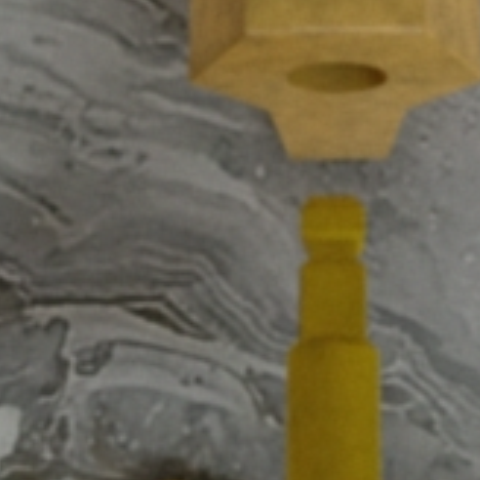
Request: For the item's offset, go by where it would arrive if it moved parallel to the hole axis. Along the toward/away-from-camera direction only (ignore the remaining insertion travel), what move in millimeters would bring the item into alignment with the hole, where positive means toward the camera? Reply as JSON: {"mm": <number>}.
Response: {"mm": -4}
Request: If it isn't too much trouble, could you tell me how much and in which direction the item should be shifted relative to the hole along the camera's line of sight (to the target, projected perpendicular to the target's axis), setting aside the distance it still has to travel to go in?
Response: 4 mm away from the camera
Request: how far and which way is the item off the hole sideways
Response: 1 mm left
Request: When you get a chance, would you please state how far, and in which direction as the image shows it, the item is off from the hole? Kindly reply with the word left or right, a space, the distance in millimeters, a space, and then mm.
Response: left 1 mm
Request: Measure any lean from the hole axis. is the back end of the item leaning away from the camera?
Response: no
